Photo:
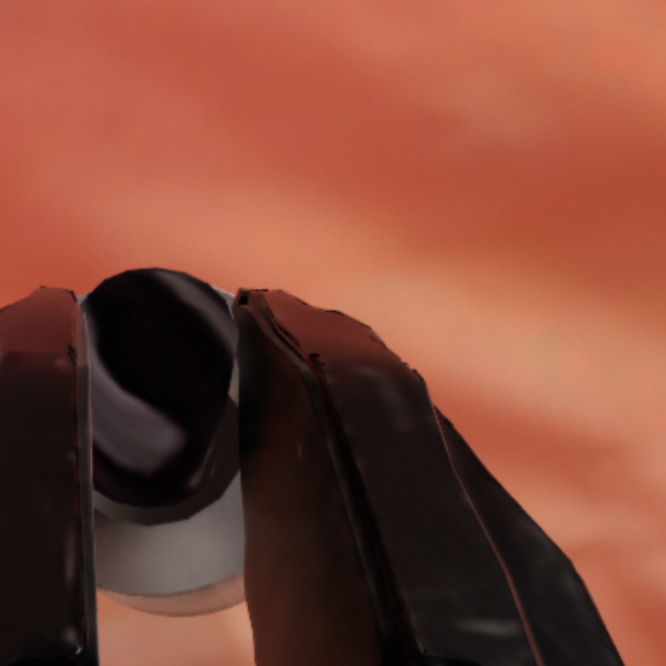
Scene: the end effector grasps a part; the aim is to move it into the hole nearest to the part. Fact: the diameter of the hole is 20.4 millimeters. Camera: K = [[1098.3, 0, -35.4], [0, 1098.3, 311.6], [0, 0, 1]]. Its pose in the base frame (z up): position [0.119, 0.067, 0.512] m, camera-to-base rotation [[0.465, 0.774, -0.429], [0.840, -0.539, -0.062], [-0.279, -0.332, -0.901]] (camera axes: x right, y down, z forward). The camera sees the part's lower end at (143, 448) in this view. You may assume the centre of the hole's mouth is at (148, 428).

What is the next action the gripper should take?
Tilt the part's top 11.9° left and 25.5° down in the image, pivoting on its bottom. Shift the part 3 mm up in the image. Then guide it straight in.
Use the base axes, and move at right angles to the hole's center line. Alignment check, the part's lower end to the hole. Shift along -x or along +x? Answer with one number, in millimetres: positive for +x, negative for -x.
-3
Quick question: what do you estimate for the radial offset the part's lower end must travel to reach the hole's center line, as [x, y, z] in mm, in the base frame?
[-2.9, 1.7, 0.0]
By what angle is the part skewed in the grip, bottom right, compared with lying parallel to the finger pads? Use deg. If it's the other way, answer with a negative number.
1.7
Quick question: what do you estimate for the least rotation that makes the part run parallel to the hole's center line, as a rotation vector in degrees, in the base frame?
[23, 17, 0]
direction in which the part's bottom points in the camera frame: [0.05, 0.72, 0.70]
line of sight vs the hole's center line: 15.4°
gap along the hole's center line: 6 mm
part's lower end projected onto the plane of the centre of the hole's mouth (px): (150, 459)
